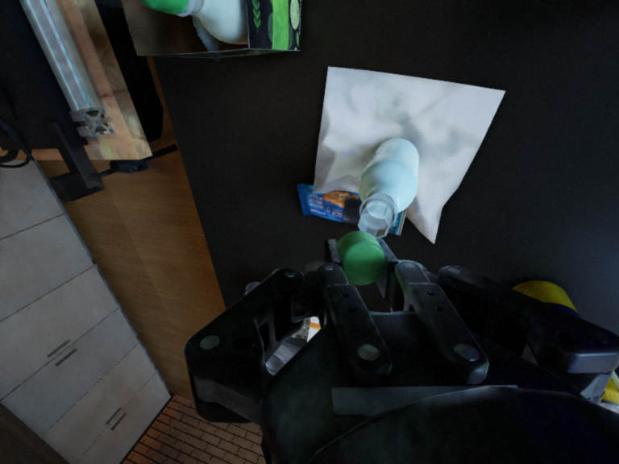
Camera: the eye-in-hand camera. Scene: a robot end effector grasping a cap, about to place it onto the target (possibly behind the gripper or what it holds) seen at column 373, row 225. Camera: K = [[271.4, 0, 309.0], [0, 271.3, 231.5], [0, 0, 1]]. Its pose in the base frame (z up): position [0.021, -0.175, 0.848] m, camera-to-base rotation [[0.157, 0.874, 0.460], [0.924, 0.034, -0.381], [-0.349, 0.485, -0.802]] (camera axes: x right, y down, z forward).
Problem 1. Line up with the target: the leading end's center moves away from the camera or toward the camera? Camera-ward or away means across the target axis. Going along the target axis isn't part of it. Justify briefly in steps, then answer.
Leading end at (356, 251), target at (373, 225)
Gap along the axis ≈ 25.3 mm
Pushed straight on, it lands at (364, 230)
Its miss has a component of 7.7 px away from the camera
Scale that way ≈ 1.33 px/mm
Offset = 7.7 / 1.33 = 5.8 mm
=> Toward
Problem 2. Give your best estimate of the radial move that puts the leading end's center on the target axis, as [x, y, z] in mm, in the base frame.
[-3.9, 5.9, 0.0]
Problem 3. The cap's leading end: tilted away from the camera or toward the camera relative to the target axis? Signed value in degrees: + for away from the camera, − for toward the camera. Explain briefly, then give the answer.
Leading end at (356, 251)
10 mm back along its center line: (360, 258)
If it were straight, that would be at (353, 261)
The difference has a component of 4.0 px toward the camera
At about 1.45 px/mm, that's 4.0 / 1.45 = 2.8 mm
Its back end leans asin(2.8 / 10) = 16° that way, so its leading end points away from the camera
=> 16
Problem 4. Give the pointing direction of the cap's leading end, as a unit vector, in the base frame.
[0.15, -0.39, -0.91]
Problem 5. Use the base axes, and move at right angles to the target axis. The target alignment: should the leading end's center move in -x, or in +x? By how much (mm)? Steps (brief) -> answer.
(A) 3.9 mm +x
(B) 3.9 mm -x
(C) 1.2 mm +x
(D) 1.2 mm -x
Move right ≈ 4.2 mm, along [0.35, 0.94, 0.00]
Move away from the camera ≈ -5.7 mm, along [0.94, -0.35, 0.00]
x: 4.2 × 0.35 + -5.7 × 0.94 = -3.9 mm
=> B
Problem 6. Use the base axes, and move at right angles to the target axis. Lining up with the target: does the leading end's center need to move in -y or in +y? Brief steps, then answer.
Move right ≈ 4.2 mm, along [0.35, 0.94, 0.00]
Move away from the camera ≈ -5.7 mm, along [0.94, -0.35, 0.00]
y: 4.2 × 0.94 + -5.7 × -0.35 = 5.9 mm
=> +y
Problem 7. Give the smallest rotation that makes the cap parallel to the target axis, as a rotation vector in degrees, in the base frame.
[23, 9, 0]
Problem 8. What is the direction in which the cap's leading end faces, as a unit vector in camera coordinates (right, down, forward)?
[-0.02, -0.32, 0.95]
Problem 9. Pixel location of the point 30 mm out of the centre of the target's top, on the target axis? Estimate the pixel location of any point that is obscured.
(365, 251)
